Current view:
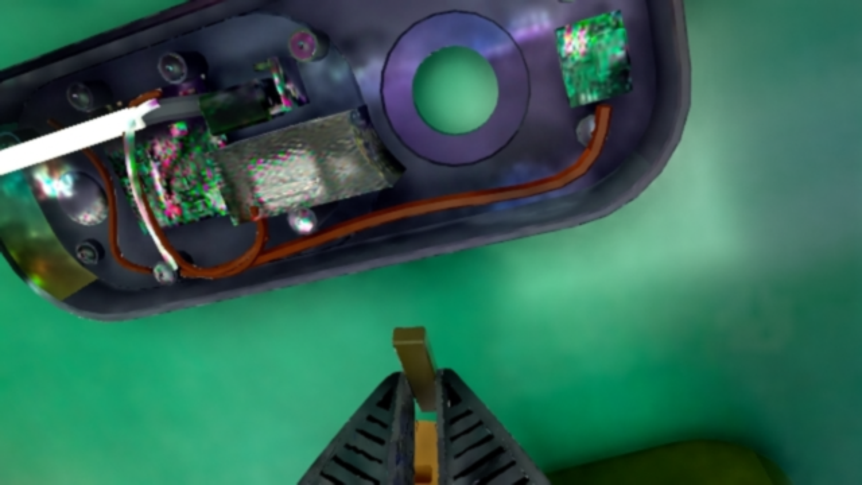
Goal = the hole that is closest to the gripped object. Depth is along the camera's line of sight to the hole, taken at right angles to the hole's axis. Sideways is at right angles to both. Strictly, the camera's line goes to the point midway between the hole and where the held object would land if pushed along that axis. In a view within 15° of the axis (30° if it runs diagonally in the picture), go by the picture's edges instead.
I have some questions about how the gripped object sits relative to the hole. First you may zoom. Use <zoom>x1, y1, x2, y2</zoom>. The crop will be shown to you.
<zoom>320, 245, 560, 485</zoom>
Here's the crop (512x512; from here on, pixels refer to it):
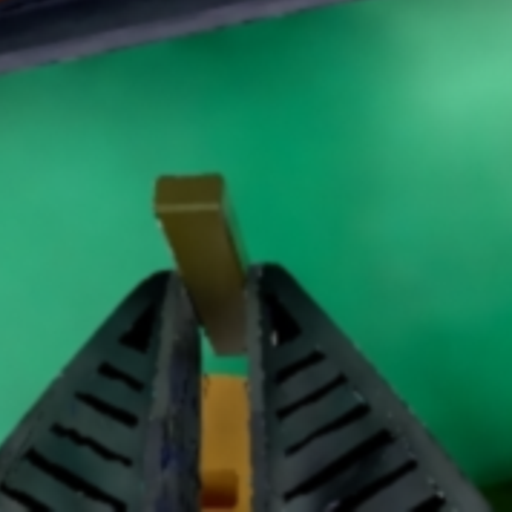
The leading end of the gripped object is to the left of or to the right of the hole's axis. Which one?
Right
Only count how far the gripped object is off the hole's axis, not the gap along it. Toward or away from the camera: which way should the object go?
Toward the camera
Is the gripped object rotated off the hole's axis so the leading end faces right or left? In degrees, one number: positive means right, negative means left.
-1
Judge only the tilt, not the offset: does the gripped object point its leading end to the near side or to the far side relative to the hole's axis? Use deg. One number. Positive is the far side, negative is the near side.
-1
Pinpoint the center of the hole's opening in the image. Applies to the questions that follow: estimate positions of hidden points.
(209, 489)
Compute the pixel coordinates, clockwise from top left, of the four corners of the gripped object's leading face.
(214, 326), (271, 324), (270, 357), (212, 358)
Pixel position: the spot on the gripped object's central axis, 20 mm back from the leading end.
(208, 247)
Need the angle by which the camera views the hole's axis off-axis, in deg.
20
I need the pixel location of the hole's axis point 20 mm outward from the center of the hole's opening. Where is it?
(173, 429)
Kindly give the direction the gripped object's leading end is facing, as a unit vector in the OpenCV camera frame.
[0.16, 0.65, 0.74]
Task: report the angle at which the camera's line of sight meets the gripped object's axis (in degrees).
26
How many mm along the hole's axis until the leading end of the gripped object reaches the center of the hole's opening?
23.3 mm
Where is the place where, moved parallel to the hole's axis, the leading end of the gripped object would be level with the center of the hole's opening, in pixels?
(273, 421)
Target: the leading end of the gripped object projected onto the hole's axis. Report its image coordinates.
(166, 417)
